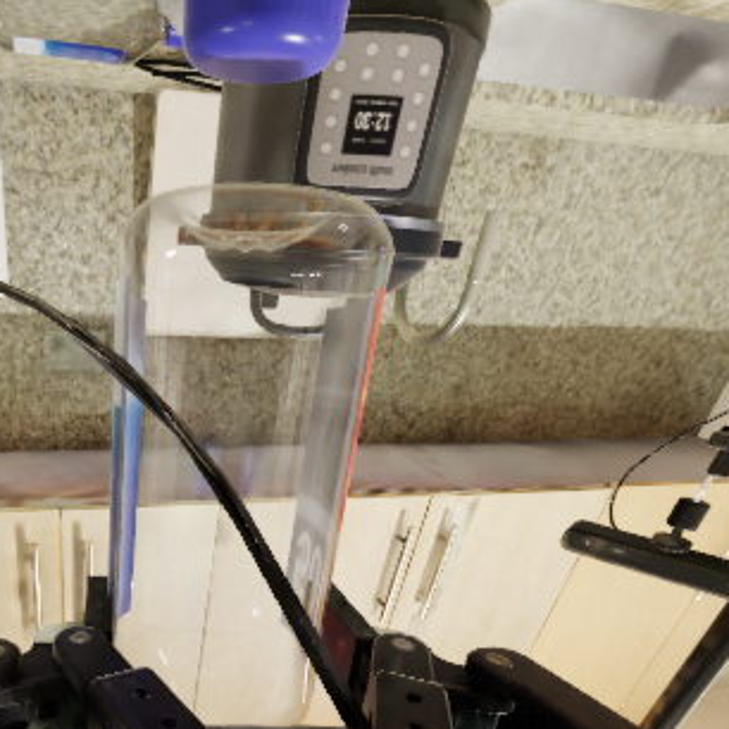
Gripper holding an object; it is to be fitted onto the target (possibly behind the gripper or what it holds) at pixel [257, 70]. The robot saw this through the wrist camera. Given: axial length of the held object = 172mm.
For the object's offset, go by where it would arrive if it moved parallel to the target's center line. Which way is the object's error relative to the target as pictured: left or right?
Right

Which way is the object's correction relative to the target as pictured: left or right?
Left

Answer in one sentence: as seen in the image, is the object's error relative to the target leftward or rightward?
Its error is rightward.

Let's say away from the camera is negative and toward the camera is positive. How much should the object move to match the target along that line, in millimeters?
+13 mm

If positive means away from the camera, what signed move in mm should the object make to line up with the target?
-13 mm

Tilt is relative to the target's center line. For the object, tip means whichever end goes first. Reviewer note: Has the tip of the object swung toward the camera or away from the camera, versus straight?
The tip has swung 10° away from the camera.

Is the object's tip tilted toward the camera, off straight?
No.
